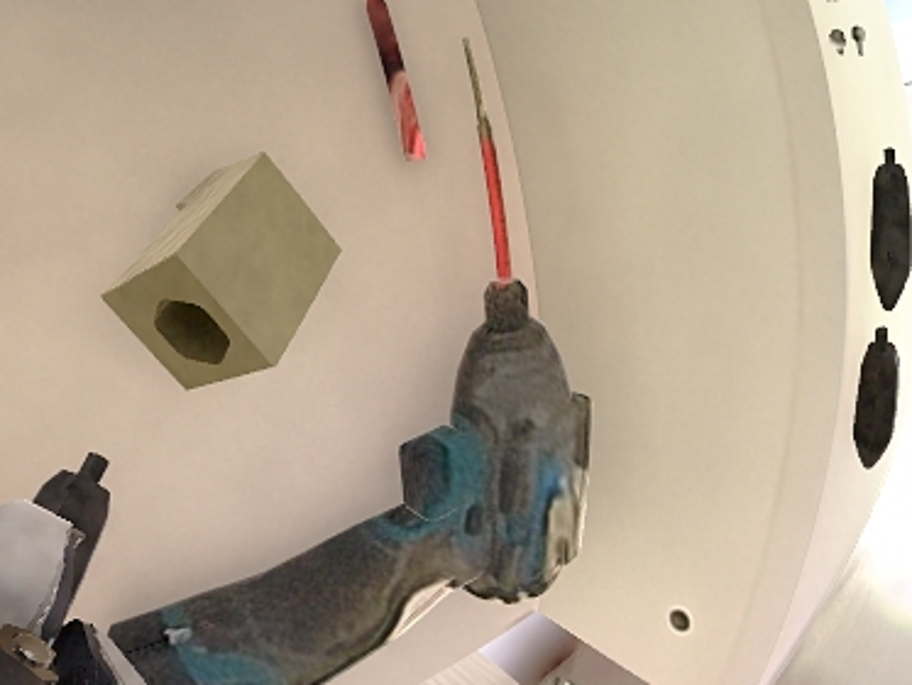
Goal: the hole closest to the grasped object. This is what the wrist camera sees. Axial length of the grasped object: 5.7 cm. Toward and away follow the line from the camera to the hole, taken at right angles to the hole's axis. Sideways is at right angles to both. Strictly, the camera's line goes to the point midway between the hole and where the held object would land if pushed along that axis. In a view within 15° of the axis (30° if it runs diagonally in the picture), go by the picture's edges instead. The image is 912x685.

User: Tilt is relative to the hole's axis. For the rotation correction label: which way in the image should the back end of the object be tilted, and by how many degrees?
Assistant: Left, 10°

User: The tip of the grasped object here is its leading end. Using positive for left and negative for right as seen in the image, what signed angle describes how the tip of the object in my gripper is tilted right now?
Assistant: 10°

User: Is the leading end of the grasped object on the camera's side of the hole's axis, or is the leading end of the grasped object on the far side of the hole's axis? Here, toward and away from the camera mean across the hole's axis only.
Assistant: far side

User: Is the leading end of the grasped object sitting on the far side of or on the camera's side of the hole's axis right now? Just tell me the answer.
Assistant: far side
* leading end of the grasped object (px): (99, 458)
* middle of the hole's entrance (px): (190, 332)
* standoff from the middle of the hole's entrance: 35.0 mm
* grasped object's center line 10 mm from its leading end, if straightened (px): (72, 492)
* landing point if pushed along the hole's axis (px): (179, 354)
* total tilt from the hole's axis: 10°
